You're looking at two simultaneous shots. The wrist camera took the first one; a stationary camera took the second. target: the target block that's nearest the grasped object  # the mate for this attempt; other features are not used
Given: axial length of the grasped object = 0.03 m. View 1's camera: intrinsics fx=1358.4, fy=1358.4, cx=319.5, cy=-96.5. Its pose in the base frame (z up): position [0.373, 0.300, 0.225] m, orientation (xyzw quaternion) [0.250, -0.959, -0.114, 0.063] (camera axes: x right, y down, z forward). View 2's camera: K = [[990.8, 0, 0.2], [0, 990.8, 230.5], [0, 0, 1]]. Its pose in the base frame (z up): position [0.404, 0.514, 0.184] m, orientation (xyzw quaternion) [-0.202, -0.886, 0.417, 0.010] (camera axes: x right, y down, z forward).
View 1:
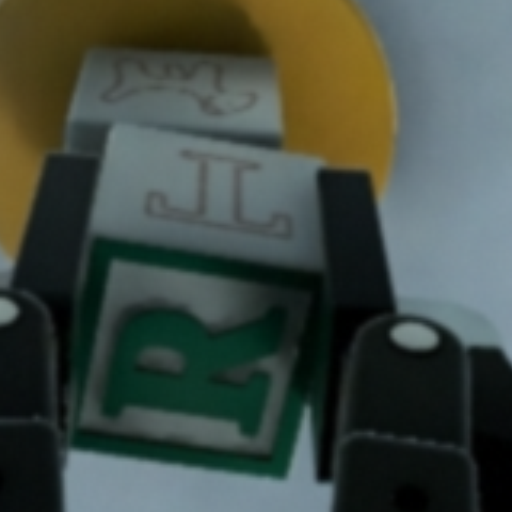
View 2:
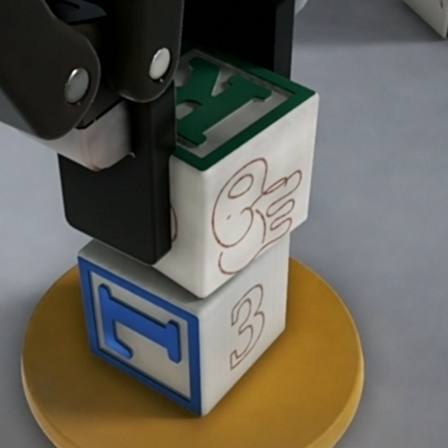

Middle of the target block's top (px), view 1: (168, 227)
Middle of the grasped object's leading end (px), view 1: (200, 233)
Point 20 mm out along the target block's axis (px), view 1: (161, 303)
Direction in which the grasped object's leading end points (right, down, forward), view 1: [-0.06, -0.28, 0.96]
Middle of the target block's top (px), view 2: (182, 238)
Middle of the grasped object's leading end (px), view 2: (197, 223)
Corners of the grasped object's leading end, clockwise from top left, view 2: (88, 227), (192, 155), (309, 220), (202, 303)
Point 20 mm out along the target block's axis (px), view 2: (178, 157)
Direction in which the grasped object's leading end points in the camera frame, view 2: [0.13, 0.73, 0.67]
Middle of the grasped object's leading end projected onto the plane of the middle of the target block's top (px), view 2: (197, 226)
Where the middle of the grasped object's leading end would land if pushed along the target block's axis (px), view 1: (200, 231)

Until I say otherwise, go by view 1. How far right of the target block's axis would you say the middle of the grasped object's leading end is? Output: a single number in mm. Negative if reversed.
4.4

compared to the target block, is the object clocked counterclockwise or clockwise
clockwise

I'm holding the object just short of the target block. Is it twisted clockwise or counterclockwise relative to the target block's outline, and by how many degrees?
Clockwise, 7 degrees.

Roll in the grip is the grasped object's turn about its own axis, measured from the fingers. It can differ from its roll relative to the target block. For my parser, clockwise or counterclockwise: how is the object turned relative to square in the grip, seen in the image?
clockwise

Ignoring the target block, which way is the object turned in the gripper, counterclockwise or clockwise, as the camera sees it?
It's turned clockwise in the gripper.

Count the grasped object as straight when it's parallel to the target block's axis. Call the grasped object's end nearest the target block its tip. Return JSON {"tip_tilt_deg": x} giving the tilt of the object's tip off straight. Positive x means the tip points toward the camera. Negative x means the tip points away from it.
{"tip_tilt_deg": 2}

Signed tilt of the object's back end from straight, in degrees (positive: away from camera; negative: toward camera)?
+2°

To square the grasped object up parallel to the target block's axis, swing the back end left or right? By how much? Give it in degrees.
0°

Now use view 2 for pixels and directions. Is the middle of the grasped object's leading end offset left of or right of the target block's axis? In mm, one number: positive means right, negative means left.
3.0
